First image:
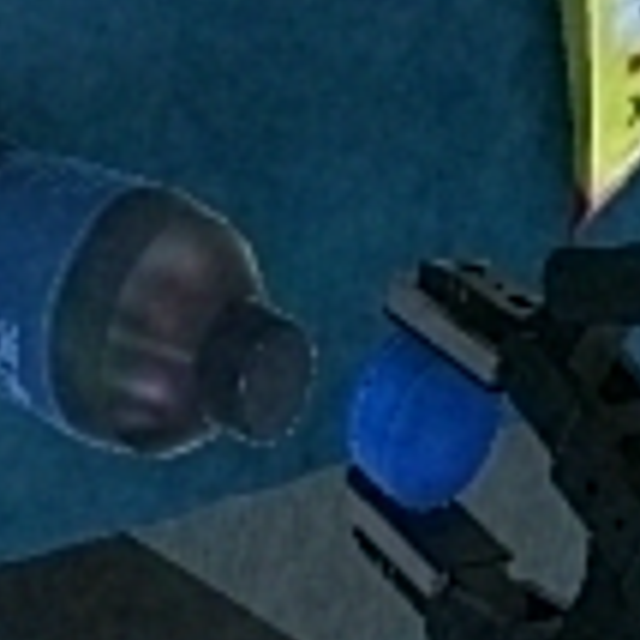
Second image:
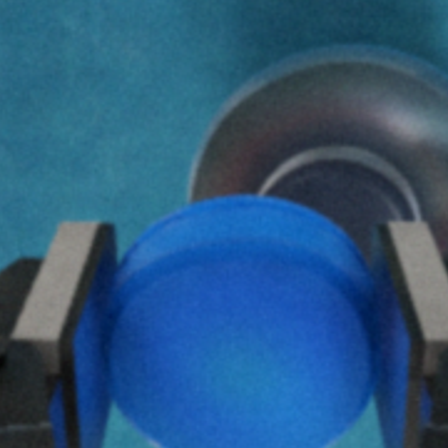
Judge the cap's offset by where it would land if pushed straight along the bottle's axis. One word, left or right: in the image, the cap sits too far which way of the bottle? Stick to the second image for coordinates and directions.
left

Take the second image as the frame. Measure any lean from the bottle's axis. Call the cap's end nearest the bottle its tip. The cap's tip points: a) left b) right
a

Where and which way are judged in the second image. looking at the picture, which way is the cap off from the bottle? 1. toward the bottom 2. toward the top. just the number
1

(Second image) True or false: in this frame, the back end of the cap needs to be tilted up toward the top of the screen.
True

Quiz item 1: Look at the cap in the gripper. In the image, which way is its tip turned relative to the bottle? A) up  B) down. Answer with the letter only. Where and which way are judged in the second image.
A
